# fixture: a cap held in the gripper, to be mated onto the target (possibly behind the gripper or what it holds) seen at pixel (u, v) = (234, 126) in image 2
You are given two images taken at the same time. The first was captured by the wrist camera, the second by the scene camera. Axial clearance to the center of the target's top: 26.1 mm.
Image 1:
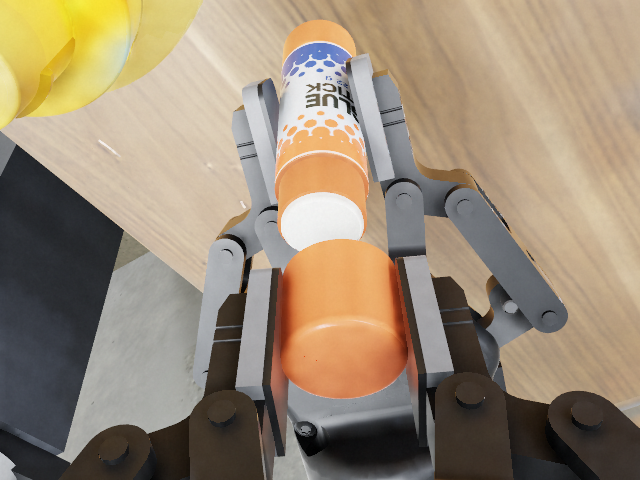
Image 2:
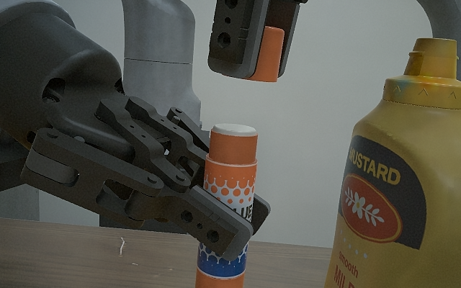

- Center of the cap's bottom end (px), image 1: (339, 281)
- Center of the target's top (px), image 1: (322, 230)
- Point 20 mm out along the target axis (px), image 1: (324, 284)
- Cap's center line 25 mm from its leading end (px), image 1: (344, 365)
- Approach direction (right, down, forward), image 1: [-0.02, -0.70, 0.71]
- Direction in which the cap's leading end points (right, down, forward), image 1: [-0.02, -0.66, 0.75]
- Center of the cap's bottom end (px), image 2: (249, 77)
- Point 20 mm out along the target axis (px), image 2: (238, 88)
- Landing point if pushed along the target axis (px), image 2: (243, 130)
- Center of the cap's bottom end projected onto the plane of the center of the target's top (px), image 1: (336, 208)
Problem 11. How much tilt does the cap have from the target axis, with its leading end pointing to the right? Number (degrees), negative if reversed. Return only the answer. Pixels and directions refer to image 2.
-2
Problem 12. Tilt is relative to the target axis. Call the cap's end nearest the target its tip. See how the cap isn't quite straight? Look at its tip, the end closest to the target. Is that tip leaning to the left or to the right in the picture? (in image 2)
Left
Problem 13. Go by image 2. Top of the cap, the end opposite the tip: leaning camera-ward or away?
Camera-ward
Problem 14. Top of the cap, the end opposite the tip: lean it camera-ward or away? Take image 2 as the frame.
Away
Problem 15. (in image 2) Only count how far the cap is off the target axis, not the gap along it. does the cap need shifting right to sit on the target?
no
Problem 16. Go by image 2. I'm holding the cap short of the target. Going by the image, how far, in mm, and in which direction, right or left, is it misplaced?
4.8 mm, right
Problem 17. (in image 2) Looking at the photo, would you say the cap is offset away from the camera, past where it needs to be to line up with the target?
No
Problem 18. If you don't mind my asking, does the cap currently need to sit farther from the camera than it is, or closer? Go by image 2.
farther
